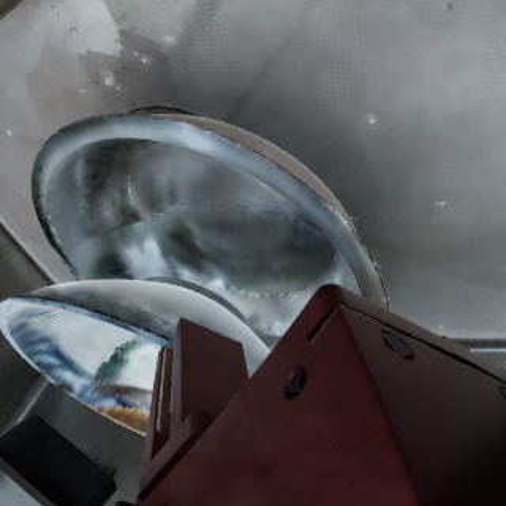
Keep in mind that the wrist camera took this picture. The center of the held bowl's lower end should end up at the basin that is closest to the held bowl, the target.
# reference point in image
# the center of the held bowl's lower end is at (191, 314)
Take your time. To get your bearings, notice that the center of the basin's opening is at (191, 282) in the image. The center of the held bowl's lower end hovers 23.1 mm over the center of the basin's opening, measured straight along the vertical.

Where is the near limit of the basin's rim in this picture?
(248, 173)
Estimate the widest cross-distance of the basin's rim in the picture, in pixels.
350 px
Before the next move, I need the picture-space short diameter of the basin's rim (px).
187 px
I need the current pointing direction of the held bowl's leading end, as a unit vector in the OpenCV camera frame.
[0.41, -0.72, 0.56]
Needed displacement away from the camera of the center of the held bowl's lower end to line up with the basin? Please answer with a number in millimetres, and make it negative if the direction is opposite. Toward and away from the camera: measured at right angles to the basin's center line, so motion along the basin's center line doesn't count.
+10.7
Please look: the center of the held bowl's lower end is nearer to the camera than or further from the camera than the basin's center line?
nearer
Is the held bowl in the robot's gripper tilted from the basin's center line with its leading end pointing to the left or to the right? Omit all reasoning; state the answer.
left
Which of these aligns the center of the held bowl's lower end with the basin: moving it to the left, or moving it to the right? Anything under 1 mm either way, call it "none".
left
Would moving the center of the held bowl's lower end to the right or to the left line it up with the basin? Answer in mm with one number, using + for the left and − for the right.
+9.2
